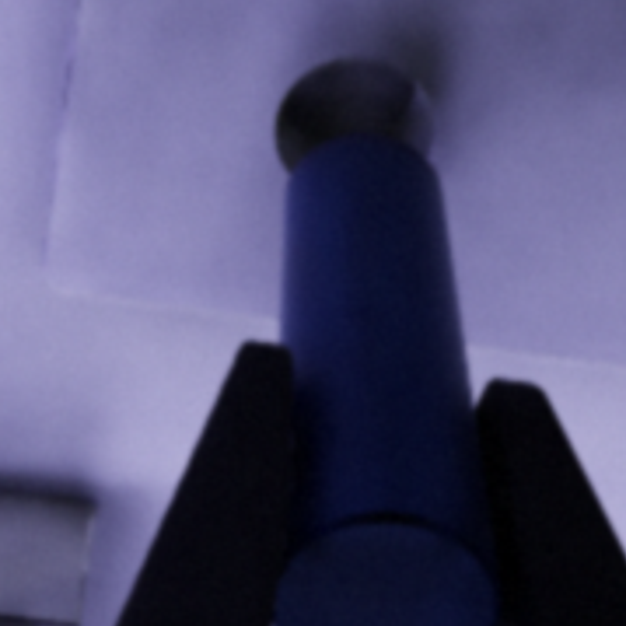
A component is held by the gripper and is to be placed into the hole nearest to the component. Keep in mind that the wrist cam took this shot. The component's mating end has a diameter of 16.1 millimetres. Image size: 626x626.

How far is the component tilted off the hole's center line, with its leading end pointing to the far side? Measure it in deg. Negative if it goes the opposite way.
-4.2
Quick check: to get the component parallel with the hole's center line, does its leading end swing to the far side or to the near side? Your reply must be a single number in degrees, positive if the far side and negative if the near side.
+4.2
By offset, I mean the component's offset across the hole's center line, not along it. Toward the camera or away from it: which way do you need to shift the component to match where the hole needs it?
Toward
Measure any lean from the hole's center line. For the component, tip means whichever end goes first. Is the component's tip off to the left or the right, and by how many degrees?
The right, 4.4°
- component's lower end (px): [363, 199]
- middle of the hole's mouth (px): [354, 131]
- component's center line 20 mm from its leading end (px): [370, 327]
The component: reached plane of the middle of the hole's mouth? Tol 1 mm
no
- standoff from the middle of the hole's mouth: 8.1 mm
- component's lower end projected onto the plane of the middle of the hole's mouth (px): [356, 162]
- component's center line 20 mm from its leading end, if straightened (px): [385, 311]
